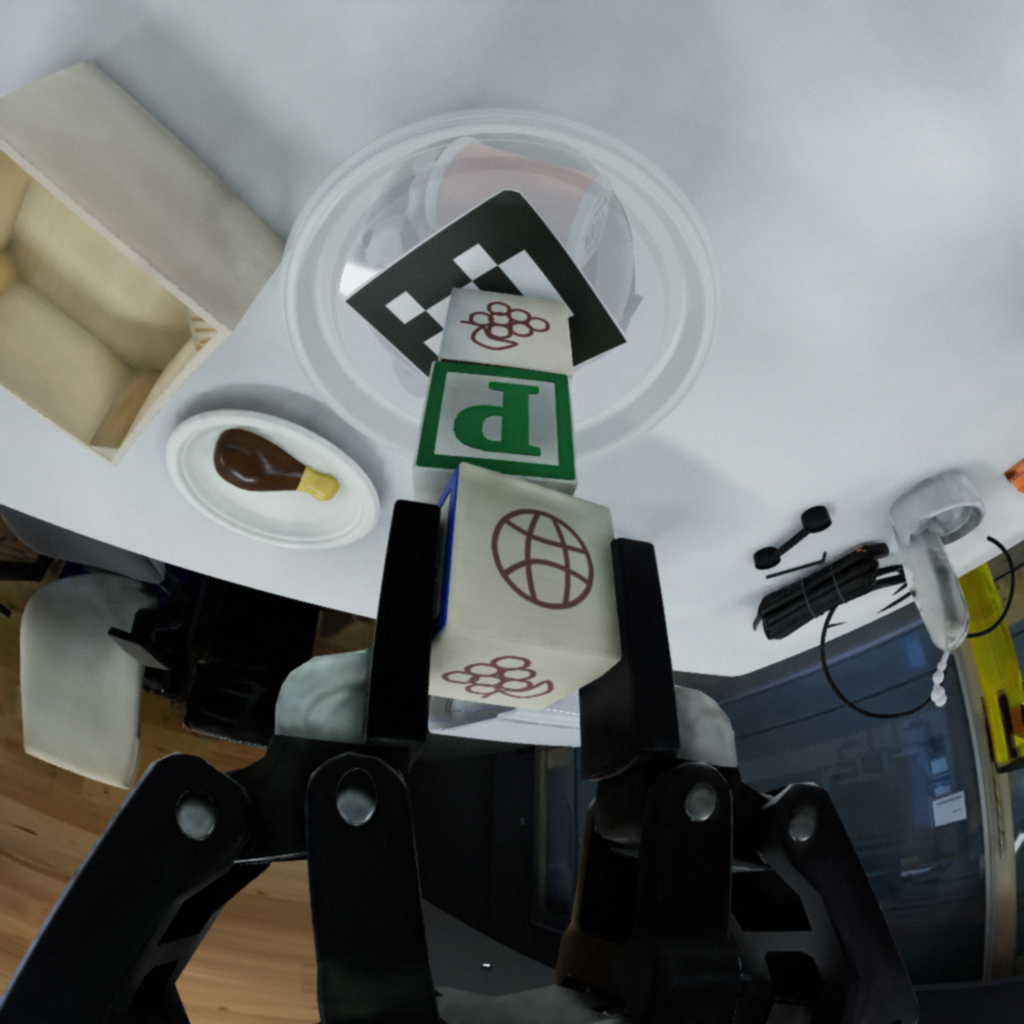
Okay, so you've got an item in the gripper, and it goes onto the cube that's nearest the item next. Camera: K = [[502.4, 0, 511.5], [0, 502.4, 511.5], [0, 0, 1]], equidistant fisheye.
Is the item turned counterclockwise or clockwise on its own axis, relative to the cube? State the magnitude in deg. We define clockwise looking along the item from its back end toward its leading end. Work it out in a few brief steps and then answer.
Across its leading end, its midline runs from (431, 510) to (571, 548)
Matched to the cube, that would run from (427, 524) to (580, 536)
So it's rolled about 18° clockwise
=> clockwise, 18°
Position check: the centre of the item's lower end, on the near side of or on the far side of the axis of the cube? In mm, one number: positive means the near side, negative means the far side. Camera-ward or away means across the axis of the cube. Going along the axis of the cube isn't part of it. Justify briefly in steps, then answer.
Leading end at (505, 530), cube at (488, 520)
Gap along the axis ≈ 3.3 mm
Pushed straight on, it lands at (505, 515)
Its miss has a component of 5.1 px to the near side
Scale that way ≈ 2.76 px/mm
Offset = 5.1 / 2.76 = 1.8 mm
=> 1.8
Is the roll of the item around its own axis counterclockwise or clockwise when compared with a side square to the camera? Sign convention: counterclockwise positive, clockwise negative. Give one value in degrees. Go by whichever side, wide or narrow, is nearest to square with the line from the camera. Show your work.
Across its leading end, its midline runs from (431, 510) to (571, 548)
Square to the camera, that would run from (428, 529) to (582, 531)
So it's rolled about 24° clockwise
=> -24
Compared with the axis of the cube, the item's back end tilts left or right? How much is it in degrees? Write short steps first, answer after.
Leading end at (505, 530)
20 mm back along its center line: (504, 626)
If it were straight, that would be at (501, 630)
The difference has a component of 2.0 px right
At about 5.88 px/mm, that's 2.0 / 5.88 = 0.3 mm
Its back end leans asin(0.3 / 20) = 1° that way, so its leading end points left
=> right, 1°
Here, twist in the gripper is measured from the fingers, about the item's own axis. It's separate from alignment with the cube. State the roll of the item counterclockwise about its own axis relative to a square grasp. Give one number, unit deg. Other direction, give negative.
-11
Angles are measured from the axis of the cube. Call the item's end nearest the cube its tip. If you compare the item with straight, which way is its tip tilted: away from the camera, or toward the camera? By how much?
Away from the camera, 5 degrees
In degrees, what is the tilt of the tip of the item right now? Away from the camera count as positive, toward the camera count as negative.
+5°
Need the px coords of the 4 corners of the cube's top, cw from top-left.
(410, 467), (580, 482), (549, 560), (416, 550)
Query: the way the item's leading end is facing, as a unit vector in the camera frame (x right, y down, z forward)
[0.00, -0.78, 0.62]
